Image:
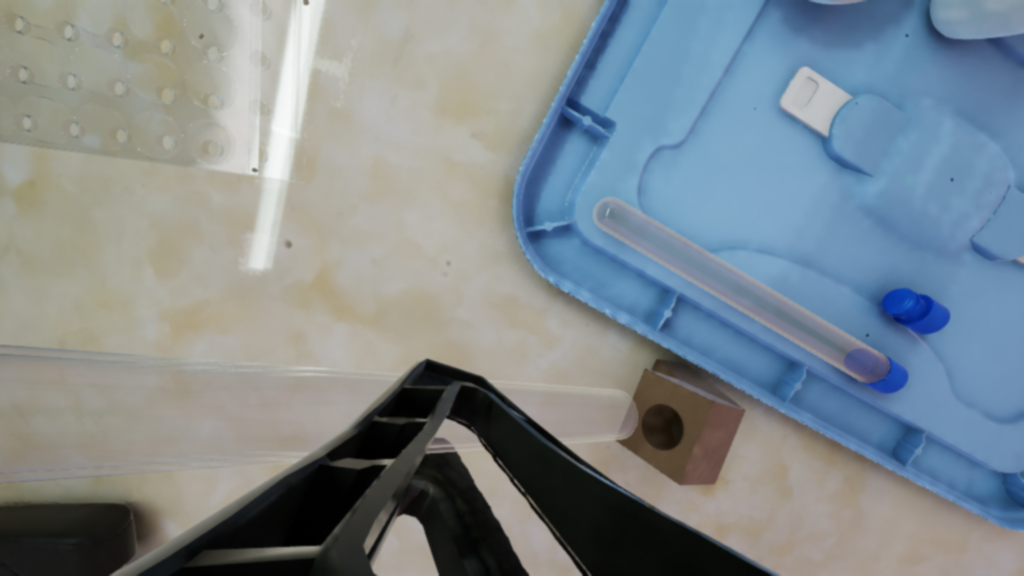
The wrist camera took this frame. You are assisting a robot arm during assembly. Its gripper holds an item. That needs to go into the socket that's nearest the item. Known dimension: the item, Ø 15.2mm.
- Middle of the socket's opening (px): (661, 426)
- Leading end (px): (616, 414)
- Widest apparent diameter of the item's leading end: 50 px
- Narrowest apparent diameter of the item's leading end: 42 px
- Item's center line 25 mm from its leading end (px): (568, 414)
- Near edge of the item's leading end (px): (638, 417)
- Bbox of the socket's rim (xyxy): [641, 404, 683, 450]
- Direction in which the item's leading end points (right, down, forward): [0.71, 0.22, 0.67]
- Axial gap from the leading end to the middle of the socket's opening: 28 mm
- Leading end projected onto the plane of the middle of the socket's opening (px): (659, 421)

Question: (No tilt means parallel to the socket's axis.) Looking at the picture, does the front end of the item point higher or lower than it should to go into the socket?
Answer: higher

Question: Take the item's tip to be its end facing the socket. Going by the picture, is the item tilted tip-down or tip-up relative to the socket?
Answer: tip-up

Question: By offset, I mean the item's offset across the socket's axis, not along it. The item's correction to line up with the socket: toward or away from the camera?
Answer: Toward

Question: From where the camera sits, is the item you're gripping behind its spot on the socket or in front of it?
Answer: Behind

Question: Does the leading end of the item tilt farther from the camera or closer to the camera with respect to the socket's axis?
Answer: Farther
